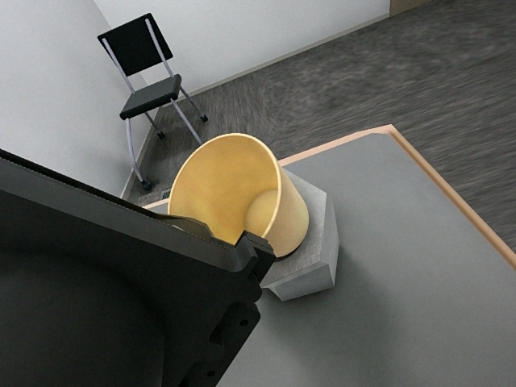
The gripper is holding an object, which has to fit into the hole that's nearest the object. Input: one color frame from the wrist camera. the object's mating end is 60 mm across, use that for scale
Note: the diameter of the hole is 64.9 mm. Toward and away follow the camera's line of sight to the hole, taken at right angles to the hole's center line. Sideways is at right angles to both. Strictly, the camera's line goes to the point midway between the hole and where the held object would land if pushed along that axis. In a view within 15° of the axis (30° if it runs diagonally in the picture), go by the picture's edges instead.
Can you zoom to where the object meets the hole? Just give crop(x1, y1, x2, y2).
crop(150, 80, 350, 280)
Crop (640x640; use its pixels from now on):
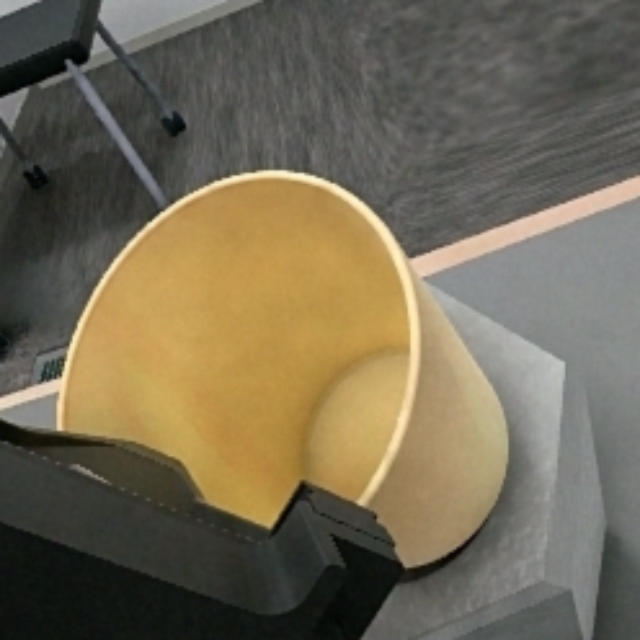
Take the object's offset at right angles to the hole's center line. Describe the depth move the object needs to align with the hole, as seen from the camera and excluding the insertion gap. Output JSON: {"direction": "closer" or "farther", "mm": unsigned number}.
{"direction": "farther", "mm": 5.1}
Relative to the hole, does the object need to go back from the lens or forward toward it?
Back from the lens, 5.1 mm.
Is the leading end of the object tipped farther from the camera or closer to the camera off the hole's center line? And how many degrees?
Closer, 1°
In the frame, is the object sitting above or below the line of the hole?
Above
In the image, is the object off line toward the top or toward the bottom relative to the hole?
Toward the top
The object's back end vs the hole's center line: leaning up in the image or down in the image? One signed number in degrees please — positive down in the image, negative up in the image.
1
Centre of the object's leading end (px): [400, 452]
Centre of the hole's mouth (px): [381, 456]
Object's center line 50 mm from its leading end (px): [296, 406]
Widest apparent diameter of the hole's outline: 252 px
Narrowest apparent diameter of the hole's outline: 226 px
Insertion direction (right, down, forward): [0.45, 0.29, 0.85]
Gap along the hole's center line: 1.6 mm
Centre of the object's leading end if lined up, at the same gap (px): [378, 454]
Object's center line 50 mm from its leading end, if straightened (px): [302, 403]
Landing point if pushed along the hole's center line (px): [402, 453]
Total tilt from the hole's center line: 2°
